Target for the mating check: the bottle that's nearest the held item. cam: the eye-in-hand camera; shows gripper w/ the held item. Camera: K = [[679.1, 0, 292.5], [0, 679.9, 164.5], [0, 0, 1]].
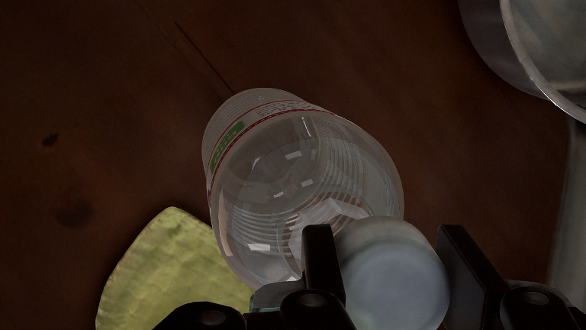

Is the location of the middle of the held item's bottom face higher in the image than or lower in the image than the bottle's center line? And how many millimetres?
lower, 2.9 mm
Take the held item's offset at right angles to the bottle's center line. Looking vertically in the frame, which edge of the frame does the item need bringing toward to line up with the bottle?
The top edge
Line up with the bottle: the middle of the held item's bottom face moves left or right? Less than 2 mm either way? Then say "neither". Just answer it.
left
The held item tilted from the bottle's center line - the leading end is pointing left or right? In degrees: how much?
right, 5.9 deg
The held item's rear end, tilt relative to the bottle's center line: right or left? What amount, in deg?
left, 5.9 deg
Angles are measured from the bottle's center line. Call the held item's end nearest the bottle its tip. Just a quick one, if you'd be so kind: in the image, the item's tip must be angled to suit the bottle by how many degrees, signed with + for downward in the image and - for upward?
+2.2°
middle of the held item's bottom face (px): [377, 271]
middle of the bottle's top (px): [341, 253]
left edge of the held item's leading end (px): [319, 271]
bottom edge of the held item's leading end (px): [375, 325]
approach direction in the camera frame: [-0.16, -0.18, 0.97]
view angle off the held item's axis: 23.6 deg
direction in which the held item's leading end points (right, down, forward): [-0.05, -0.22, 0.97]
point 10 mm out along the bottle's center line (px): [351, 266]
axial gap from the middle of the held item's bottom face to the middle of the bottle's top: 6.4 mm
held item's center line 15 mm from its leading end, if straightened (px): [395, 292]
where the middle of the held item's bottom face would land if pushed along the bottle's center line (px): [370, 263]
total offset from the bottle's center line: 8.4 mm
